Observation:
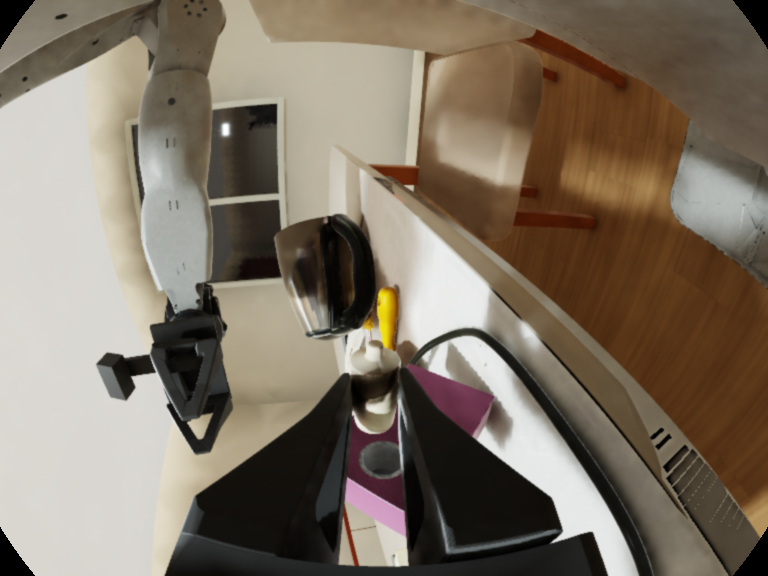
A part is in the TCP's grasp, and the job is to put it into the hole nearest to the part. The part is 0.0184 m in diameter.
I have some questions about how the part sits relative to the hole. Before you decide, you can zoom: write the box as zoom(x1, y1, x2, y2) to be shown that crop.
zoom(250, 330, 470, 550)
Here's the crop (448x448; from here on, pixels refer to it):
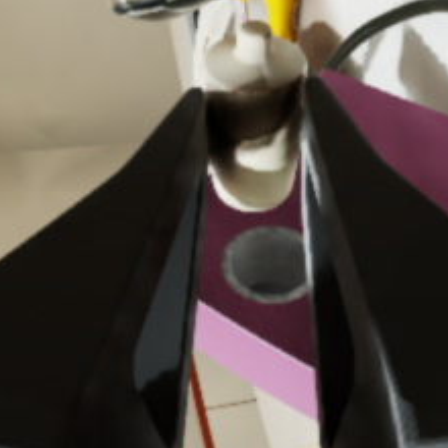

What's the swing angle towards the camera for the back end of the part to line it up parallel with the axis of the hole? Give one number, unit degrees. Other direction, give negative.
0.0

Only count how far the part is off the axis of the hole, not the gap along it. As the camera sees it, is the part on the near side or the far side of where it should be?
the near side

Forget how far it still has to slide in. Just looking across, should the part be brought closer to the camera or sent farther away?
farther away
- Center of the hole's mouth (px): x=271, y=262
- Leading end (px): x=253, y=185
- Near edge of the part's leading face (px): x=251, y=214
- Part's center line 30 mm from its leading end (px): x=254, y=69
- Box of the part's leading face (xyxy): [213, 158, 292, 214]
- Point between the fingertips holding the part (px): x=254, y=107
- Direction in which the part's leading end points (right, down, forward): [-0.03, 0.92, 0.39]
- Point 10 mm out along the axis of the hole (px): x=272, y=238

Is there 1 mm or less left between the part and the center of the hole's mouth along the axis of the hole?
No
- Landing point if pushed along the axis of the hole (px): x=252, y=268
